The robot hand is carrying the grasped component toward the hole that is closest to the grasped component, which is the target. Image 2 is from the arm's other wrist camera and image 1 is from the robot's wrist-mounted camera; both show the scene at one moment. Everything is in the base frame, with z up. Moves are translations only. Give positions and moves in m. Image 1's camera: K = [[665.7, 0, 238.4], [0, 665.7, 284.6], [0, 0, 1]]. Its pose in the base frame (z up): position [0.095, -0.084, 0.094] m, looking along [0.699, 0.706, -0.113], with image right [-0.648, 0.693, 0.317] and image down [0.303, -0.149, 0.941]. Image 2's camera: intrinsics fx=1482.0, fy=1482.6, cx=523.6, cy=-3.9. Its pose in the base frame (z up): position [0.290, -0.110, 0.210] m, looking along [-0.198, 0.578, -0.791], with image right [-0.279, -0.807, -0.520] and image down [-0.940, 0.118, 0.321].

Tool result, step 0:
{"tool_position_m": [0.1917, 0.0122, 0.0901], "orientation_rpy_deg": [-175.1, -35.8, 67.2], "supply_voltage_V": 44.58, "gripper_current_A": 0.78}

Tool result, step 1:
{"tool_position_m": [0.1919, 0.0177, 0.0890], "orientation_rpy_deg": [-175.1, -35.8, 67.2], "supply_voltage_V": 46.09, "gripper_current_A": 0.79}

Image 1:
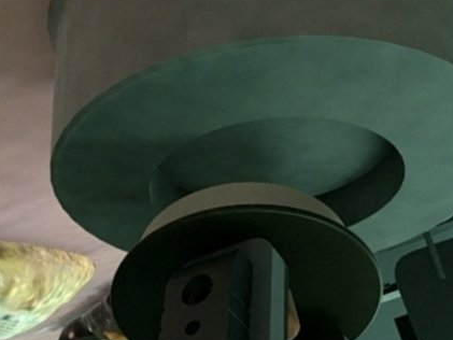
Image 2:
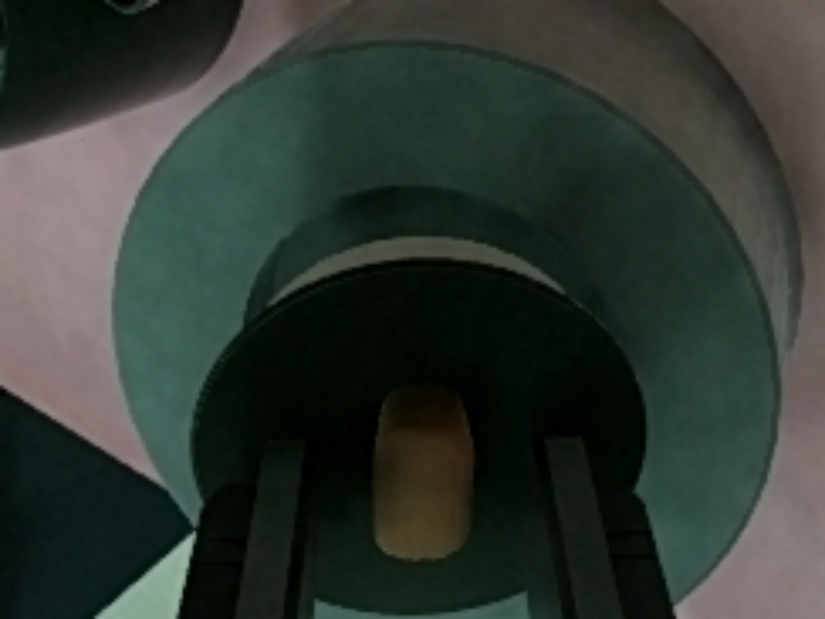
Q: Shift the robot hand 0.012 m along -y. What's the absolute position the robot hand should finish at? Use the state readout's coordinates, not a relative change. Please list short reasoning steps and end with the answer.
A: Now at [0.1919, 0.0177, 0.0890]
Move by [0.0000, -0.0120, 0.0000]
x: 0.1919 + 0.0000 = 0.1919
y: 0.0177 - 0.0120 = 0.0057
z: 0.0890 + 0.0000 = 0.0890
Final answer: [0.1919, 0.0057, 0.0890]
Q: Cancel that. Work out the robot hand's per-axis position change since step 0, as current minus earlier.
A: [0.0002, 0.0055, -0.0011]
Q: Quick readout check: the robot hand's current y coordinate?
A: 0.0177
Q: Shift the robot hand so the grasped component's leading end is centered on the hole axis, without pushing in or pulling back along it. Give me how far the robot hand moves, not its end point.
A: [-0.0070, 0.0053, 0.0020]
